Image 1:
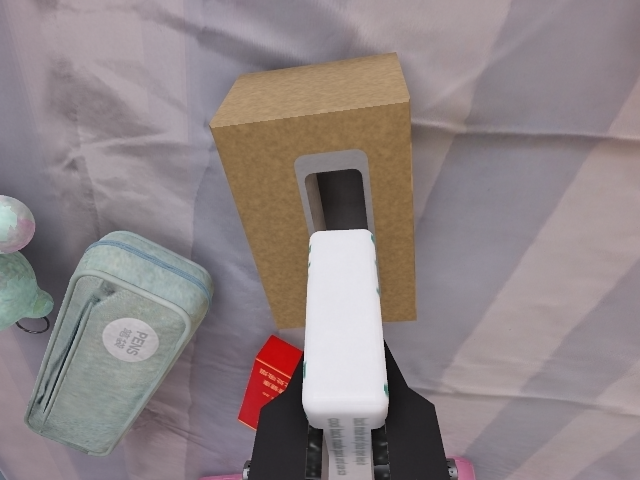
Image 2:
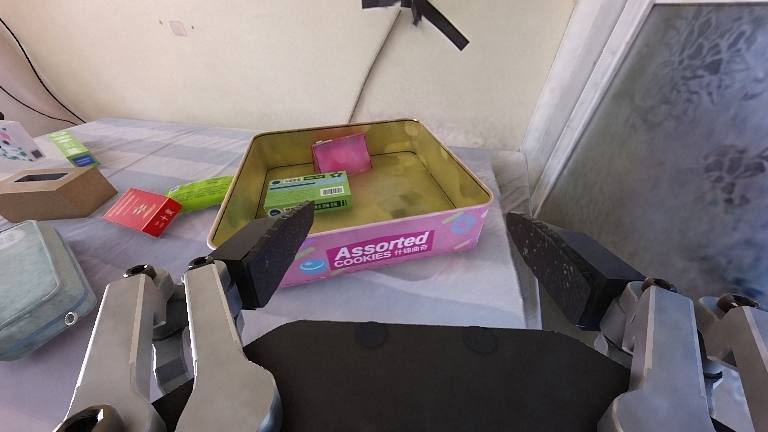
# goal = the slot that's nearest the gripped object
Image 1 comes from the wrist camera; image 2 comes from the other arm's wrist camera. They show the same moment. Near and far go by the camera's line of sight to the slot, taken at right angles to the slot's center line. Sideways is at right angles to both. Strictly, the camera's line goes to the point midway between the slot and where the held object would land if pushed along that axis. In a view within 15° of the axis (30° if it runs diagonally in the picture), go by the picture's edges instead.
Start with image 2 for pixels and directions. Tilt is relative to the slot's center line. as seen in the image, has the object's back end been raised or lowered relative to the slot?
it's been raised.
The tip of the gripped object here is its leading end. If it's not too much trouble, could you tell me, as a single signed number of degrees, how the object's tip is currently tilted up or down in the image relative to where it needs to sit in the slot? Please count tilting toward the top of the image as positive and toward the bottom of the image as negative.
-6°
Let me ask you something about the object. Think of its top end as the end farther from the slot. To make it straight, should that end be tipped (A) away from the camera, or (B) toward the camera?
A
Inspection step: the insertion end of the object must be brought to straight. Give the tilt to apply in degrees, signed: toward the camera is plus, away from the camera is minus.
7°
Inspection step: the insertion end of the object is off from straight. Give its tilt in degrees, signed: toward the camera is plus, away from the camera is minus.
-7°
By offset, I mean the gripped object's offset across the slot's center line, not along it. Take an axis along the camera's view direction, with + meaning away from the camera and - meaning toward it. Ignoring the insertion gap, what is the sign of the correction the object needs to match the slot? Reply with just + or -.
-
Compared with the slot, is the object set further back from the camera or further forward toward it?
Further back
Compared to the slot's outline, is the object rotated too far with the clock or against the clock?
with
